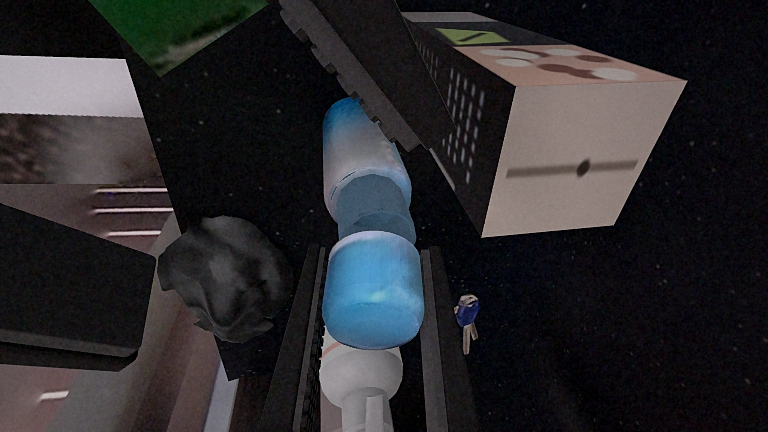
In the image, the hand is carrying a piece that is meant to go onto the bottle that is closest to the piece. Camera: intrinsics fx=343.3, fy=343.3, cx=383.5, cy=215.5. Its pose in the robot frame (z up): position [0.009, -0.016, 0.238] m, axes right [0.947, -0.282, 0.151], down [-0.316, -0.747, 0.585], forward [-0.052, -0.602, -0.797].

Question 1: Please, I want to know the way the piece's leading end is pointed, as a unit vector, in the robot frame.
[0.17, 0.05, -0.98]
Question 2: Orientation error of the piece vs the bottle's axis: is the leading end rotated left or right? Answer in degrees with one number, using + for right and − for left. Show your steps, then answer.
Leading end at [374, 263]
30 mm back along its center line: [372, 327]
If it were straight, that would be at [385, 322]
The difference has a component of 13.7 px left
At about 2.82 px/mm, that's 13.7 / 2.82 = 4.9 mm
Its tail end leans asin(4.9 / 30) = 9° that way, so its leading end points right
So: 9
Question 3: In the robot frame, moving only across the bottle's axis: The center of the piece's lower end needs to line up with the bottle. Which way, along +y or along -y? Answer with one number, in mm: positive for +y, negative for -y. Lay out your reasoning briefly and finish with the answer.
Move right ≈ 3.5 mm, along [0.99, -0.15, 0.00]
Move farther from the camera ≈ -7.1 mm, along [-0.15, -0.99, 0.00]
y: 3.5 × -0.15 + -7.1 × -0.99 = 6.5 mm
So: 6.5
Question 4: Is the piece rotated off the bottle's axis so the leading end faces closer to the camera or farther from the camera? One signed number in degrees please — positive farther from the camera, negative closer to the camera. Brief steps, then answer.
Leading end at [374, 263]
30 mm back along its center line: [372, 327]
If it were straight, that would be at [385, 322]
The difference has a component of 4.2 px farther from the camera
At about 1.72 px/mm, that's 4.2 / 1.72 = 2.4 mm
Its tail end leans asin(2.4 / 30) = 5° that way, so its leading end points closer to the camera
So: -5
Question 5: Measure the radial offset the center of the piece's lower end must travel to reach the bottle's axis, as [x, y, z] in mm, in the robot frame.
[4.5, 6.5, 0.0]
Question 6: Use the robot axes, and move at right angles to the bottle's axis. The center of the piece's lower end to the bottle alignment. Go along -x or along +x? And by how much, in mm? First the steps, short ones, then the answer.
Move right ≈ 3.5 mm, along [0.99, -0.15, 0.00]
Move farther from the camera ≈ -7.1 mm, along [-0.15, -0.99, 0.00]
x: 3.5 × 0.99 + -7.1 × -0.15 = 4.5 mm
So: 4.5 mm +x
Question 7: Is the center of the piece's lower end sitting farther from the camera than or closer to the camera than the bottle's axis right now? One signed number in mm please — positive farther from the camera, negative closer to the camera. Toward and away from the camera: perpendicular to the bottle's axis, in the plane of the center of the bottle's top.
7.1
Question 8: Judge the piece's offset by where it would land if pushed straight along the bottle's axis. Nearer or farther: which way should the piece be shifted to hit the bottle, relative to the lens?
Nearer
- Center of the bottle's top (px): [378, 241]
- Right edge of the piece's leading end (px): [420, 259]
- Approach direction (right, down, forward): [-0.15, -0.58, 0.80]
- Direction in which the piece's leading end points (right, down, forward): [0.00, -0.67, 0.74]
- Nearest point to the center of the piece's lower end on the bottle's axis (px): [380, 249]
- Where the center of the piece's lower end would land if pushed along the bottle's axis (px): [373, 255]
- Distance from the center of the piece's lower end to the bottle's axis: 7.9 mm
